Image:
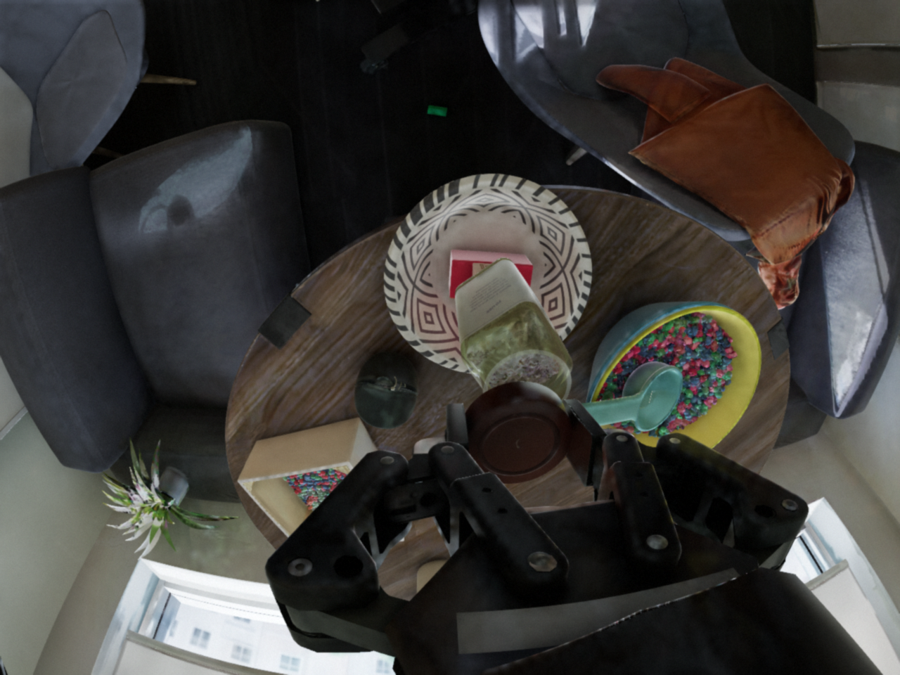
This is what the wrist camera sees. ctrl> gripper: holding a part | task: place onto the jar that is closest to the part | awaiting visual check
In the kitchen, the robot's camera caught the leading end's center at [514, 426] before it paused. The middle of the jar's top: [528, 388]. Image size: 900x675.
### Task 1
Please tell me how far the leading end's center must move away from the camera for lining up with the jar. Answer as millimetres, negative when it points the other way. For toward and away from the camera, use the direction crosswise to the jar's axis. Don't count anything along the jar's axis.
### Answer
-8.8

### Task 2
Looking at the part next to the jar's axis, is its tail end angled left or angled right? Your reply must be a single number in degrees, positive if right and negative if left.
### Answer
1.0
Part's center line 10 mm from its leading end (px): [518, 442]
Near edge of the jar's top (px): [518, 351]
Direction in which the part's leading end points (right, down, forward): [-0.04, -0.46, 0.89]
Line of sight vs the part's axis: 41.5 deg
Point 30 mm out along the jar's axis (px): [543, 436]

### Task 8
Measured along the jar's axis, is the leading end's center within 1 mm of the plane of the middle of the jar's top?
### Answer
No
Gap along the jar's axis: 10.6 mm
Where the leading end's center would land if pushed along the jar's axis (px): [510, 410]
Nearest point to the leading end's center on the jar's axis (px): [533, 404]
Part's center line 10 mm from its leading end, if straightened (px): [517, 442]
